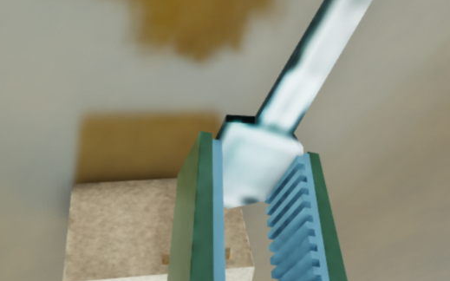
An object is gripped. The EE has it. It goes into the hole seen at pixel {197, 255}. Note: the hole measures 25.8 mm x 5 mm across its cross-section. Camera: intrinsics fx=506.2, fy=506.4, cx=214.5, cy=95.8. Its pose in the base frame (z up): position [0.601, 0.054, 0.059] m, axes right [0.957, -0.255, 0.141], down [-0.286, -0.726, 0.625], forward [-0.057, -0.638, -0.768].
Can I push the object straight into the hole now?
No. Swing the object's rear end 14° left and 4° away from the camera, pivoting on its leading end. Twist it 12° counterclockwise, as seen from its rear end. Shift the object 7 mm left. Then slide it straight in.
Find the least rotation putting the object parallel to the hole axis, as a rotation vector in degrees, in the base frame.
[-7, 2, 13]
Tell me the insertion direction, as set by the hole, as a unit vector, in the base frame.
[-0.33, -0.94, 0.00]
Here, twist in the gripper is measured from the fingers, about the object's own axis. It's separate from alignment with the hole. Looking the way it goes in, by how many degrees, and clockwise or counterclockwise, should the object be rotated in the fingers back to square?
It should be rotated 7° counterclockwise back to square.
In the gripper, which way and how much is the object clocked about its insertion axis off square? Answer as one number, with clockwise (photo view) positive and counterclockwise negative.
7°
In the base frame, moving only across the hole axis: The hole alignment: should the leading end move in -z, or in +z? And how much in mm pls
1 mm -z
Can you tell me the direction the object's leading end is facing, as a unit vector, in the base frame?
[-0.53, -0.84, -0.13]
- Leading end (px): [222, 203]
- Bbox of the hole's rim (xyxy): [161, 247, 233, 264]
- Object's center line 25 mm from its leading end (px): [249, 158]
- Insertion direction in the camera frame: [-0.07, 0.78, 0.62]
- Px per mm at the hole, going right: 2.7
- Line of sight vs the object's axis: 38°
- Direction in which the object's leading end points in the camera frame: [-0.31, 0.68, 0.66]
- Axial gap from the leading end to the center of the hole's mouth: 31 mm
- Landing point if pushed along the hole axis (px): [215, 257]
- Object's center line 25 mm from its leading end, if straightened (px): [229, 149]
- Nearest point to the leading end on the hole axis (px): [202, 201]
